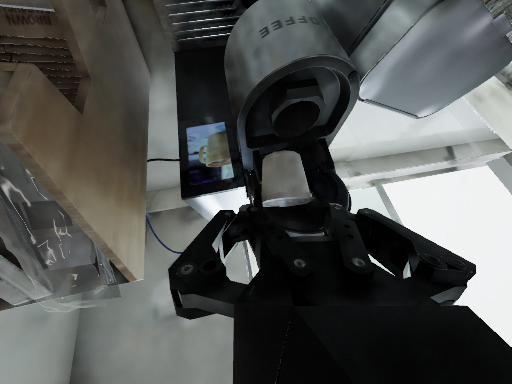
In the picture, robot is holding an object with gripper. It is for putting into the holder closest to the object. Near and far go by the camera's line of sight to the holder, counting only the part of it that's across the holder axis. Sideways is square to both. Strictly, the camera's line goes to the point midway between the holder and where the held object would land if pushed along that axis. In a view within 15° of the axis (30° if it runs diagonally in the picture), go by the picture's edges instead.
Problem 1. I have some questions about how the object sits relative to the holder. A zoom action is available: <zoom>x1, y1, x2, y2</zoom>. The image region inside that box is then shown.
<zoom>170, 90, 360, 280</zoom>
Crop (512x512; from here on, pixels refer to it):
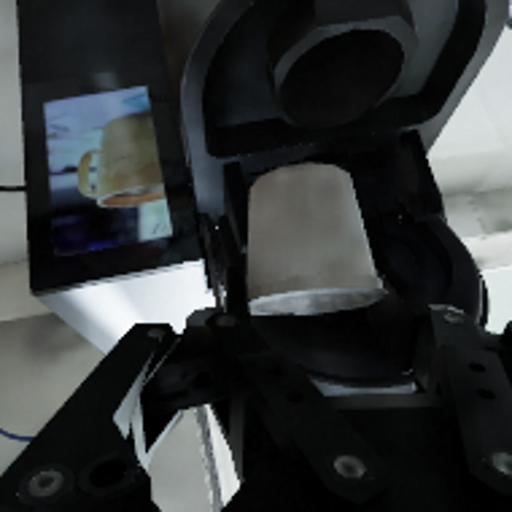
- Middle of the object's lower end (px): (299, 185)
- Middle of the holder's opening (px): (340, 81)
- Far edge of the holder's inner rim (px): (348, 117)
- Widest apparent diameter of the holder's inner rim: 133 px
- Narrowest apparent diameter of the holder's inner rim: 81 px
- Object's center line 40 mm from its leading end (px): (311, 292)
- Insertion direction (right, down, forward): [-0.21, -0.91, 0.37]
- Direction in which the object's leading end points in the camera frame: [-0.07, -0.97, 0.23]
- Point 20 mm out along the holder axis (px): (357, 123)
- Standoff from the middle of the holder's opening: 32.4 mm
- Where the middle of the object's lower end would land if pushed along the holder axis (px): (278, 116)

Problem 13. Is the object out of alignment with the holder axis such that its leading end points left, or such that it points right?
Right

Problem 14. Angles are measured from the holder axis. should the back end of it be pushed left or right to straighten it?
right

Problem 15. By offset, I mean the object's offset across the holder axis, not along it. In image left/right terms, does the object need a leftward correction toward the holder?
No

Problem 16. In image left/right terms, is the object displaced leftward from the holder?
Yes

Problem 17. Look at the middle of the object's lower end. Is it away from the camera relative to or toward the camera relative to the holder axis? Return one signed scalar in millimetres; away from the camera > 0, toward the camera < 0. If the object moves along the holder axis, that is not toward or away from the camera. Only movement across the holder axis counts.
3.9

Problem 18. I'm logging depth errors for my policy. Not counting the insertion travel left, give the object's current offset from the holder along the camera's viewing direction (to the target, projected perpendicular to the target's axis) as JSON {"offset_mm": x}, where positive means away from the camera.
{"offset_mm": 3.9}

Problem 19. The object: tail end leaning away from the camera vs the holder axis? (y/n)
Yes
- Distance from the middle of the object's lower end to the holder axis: 26.0 mm
